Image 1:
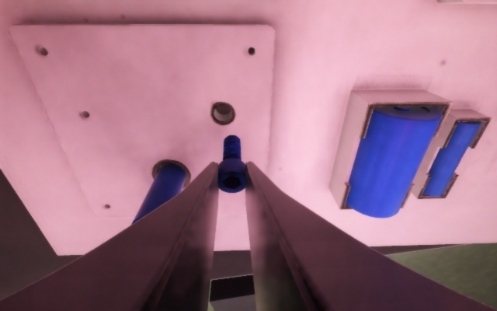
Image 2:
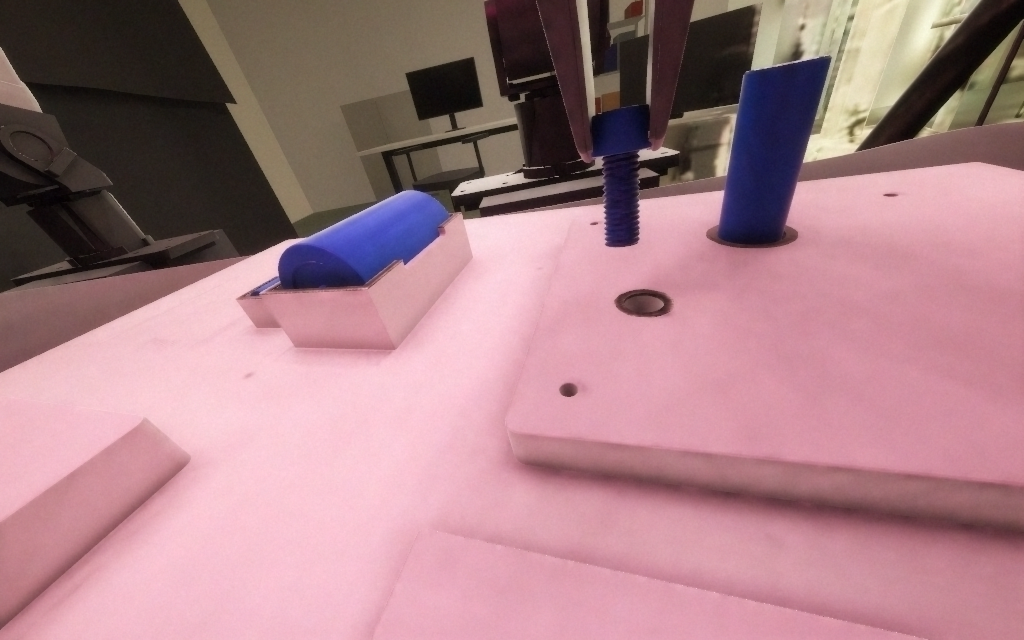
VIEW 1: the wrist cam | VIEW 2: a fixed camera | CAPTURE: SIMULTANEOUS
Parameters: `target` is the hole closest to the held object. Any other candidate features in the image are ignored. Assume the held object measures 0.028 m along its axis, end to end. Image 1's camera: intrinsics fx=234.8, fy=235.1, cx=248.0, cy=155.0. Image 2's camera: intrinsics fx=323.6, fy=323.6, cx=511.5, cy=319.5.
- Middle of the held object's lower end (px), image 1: [232, 141]
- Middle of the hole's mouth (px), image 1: [222, 113]
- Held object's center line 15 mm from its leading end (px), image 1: [232, 161]
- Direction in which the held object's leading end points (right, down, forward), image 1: [-0.05, -0.64, 0.77]
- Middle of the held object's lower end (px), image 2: [621, 243]
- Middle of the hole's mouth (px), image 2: [643, 302]
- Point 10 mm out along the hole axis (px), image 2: [645, 263]
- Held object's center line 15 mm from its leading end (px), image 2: [620, 178]
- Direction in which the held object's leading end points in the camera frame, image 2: [0.16, 0.90, 0.41]
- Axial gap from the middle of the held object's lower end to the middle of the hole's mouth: 11.0 mm
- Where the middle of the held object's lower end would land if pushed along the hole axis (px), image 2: [621, 283]
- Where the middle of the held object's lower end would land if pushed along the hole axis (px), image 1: [232, 131]
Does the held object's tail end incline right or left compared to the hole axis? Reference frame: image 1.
Right
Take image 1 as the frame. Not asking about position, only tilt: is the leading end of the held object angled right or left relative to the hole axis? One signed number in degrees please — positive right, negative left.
-2
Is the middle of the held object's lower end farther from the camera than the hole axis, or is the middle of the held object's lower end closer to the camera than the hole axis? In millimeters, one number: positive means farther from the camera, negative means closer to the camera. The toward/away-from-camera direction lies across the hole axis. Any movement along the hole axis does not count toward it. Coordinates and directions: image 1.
9.3
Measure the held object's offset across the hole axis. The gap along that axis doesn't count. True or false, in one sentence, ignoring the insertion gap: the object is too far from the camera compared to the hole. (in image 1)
True, it is too far from the camera.
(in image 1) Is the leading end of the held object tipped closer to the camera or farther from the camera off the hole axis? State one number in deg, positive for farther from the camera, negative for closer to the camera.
-8
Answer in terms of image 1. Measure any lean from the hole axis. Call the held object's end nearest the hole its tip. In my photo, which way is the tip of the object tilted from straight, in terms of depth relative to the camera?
Toward the camera
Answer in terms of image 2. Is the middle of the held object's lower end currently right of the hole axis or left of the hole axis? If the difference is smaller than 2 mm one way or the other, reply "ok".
Left
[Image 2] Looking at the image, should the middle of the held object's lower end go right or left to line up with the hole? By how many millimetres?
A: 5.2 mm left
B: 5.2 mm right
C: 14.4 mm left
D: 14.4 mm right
B
